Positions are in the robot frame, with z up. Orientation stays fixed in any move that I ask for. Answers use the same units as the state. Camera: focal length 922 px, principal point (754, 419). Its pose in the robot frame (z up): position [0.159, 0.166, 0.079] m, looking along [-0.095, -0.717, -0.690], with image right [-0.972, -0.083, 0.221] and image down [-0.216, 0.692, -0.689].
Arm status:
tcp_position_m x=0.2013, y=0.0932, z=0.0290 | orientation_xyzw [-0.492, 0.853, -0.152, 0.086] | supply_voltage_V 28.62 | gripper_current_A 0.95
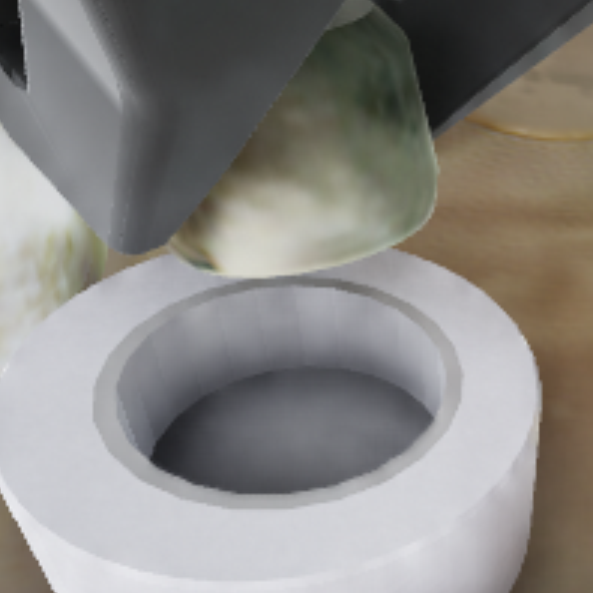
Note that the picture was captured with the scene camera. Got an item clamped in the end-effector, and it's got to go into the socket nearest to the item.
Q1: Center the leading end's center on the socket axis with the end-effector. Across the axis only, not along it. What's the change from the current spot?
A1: x=-0.0033, y=0.0131, z=0.0000
